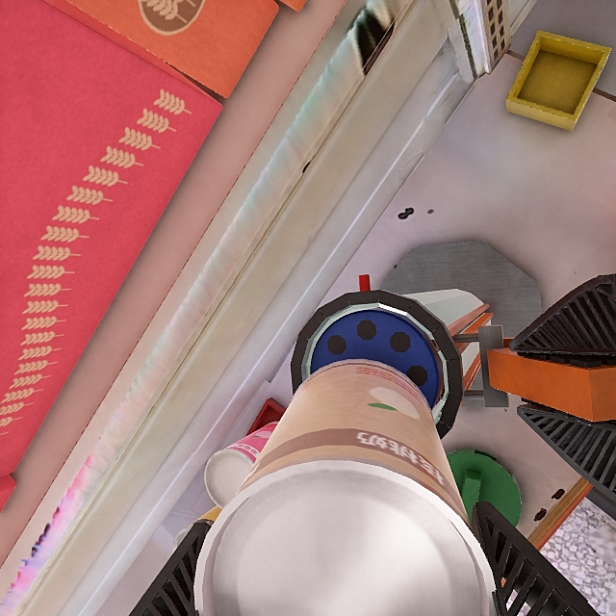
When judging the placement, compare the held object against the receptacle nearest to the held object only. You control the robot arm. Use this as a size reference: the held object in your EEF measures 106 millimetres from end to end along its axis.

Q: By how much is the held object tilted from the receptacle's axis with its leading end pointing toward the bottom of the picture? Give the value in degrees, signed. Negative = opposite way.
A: -2

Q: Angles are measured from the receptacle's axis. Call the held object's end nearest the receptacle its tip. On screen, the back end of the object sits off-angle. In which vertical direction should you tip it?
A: Up

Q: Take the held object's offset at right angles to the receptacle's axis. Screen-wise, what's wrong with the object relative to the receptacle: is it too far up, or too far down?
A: It's too far down on the screen.

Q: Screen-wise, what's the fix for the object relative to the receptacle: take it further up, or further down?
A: Take it further up on the screen.

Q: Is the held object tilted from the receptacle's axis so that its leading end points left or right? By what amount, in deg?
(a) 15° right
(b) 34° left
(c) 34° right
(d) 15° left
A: d

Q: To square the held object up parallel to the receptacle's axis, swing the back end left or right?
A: left
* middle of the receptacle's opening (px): (370, 378)
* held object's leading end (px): (358, 432)
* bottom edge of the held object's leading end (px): (358, 504)
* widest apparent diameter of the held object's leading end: 151 px
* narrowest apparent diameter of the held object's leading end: 144 px
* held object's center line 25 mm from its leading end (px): (356, 455)
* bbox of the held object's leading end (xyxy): [284, 358, 435, 504]
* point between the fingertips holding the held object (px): (343, 509)
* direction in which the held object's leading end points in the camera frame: [0.13, -0.09, 0.99]
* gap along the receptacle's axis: 20 mm
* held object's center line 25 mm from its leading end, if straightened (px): (338, 451)
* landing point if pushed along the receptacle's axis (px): (371, 420)
